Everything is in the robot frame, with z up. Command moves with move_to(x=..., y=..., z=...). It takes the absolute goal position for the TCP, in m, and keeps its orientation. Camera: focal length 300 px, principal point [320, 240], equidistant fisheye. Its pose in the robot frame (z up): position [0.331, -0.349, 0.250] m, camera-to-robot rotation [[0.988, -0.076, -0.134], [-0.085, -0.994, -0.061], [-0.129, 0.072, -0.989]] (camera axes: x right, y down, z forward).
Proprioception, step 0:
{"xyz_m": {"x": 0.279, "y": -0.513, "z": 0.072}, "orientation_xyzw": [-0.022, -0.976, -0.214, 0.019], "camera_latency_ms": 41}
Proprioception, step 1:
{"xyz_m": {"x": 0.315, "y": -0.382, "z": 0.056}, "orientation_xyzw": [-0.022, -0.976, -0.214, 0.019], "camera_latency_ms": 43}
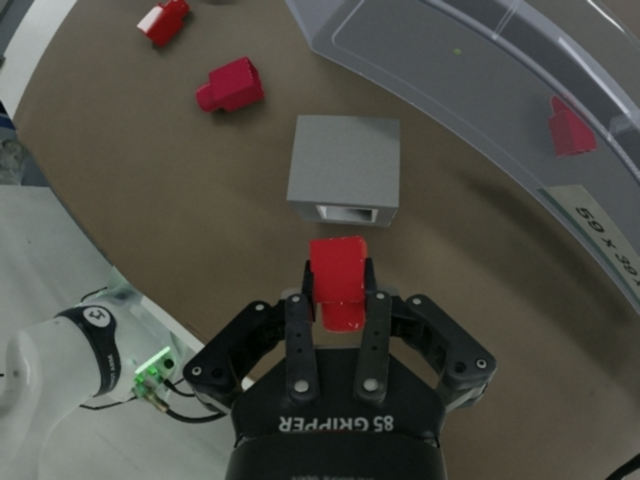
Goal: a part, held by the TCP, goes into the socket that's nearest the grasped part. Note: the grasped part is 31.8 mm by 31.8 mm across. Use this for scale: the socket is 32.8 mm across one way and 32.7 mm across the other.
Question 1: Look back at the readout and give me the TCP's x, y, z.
{"x": 0.315, "y": -0.382, "z": 0.056}
